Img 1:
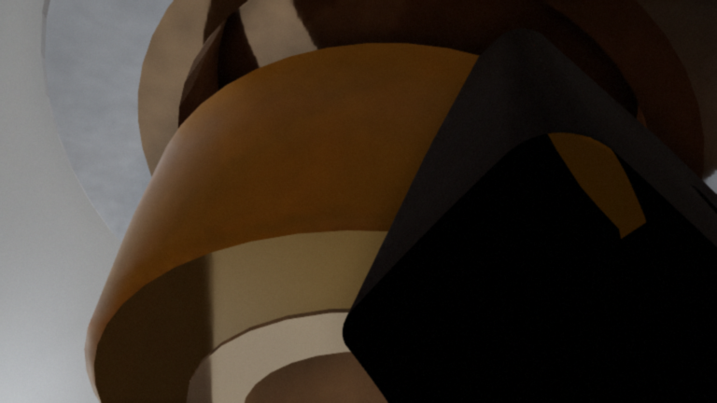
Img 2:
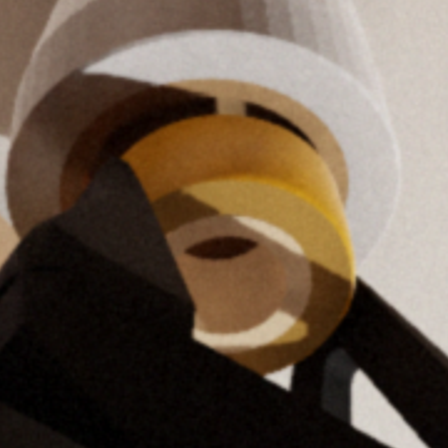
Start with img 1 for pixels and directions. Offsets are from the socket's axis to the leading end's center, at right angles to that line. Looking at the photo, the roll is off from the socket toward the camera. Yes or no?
No

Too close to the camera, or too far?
Too far.

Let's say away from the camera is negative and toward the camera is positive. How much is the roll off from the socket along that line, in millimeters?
-2.2 mm

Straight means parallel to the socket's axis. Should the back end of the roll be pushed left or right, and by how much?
Left, 7°
